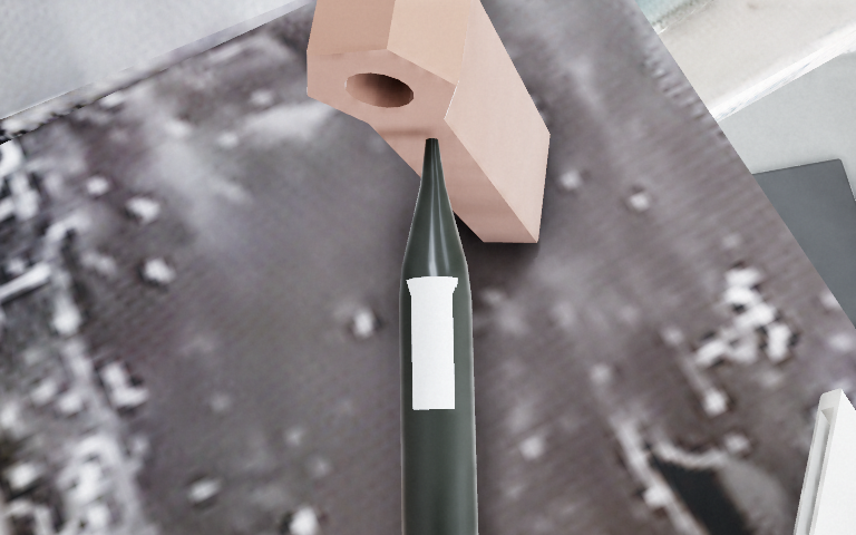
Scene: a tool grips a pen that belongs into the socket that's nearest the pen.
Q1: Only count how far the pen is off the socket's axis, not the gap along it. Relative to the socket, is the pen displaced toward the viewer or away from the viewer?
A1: Away from the viewer

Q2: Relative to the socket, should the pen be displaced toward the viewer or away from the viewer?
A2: Toward the viewer

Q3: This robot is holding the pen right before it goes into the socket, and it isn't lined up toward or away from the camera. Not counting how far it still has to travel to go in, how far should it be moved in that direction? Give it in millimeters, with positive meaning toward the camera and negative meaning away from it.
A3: +7.9 mm

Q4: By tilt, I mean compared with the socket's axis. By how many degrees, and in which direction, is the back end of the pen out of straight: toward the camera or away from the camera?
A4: 5°, away from the camera

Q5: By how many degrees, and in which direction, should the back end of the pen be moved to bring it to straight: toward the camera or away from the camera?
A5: 5°, toward the camera

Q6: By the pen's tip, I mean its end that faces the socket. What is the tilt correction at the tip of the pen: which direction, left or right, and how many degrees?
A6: Right, 10°

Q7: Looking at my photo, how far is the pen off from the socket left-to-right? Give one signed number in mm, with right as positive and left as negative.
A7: +7.2 mm

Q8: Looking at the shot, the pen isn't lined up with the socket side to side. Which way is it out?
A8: Right
